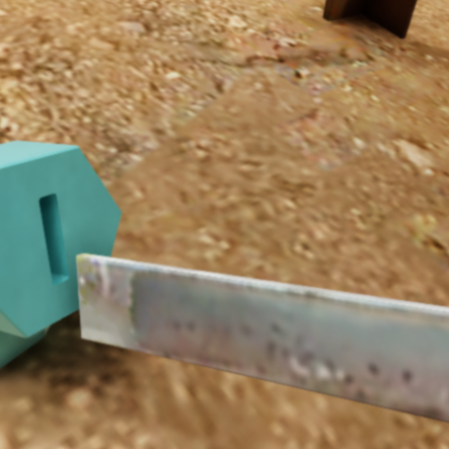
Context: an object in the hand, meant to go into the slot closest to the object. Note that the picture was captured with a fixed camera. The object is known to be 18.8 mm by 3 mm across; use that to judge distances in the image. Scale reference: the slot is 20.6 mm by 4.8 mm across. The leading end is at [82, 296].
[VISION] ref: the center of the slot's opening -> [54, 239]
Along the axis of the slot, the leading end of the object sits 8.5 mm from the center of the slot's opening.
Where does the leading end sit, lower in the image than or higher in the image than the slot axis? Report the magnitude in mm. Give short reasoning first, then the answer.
Leading end at [82, 296], slot at [54, 239]
Gap along the axis ≈ 8.5 mm
Pushed straight in, it lands at [55, 289]
Its miss has a component of 48.5 px down in the image
Scale that way ≈ 4.54 px/mm
Offset = 48.5 / 4.54 = 10.7 mm
So: lower, 10.7 mm

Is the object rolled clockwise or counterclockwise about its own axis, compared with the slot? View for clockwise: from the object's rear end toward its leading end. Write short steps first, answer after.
Across its leading end, its midline runs from [80, 254] to [85, 336]
Matched to the slot, that would run from [75, 255] to [89, 334]
So it's rolled about 7° clockwise
So: clockwise

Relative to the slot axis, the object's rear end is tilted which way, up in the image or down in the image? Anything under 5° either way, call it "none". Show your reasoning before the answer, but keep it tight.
Leading end at [82, 296]
50 mm back along its center line: [285, 334]
If it were straight, that would be at [283, 343]
The difference has a component of 9.2 px up in the image
At about 5.6 px/mm, that's 9.2 / 5.6 = 1.6 mm
Its rear end leans asin(1.6 / 50) = 2° that way, so its leading end points down in the image
So: none

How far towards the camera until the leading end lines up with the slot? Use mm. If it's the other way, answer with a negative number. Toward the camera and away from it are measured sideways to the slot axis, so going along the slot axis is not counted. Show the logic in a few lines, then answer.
Leading end at [82, 296], slot at [54, 239]
Gap along the axis ≈ 8.5 mm
Pushed straight in, it lands at [55, 289]
Its miss has a component of 13.4 px farther from the camera
Scale that way ≈ 3.44 px/mm
Offset = 13.4 / 3.44 = 3.9 mm
So: +3.9

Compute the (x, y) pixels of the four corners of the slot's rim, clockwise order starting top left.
[38, 198], [56, 192], [69, 278], [53, 286]

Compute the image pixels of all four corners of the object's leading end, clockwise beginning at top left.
[74, 255], [85, 252], [90, 334], [80, 339]

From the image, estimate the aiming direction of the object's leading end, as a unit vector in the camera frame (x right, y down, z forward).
[-0.89, -0.08, 0.45]

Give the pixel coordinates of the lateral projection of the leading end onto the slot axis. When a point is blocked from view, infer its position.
[82, 245]
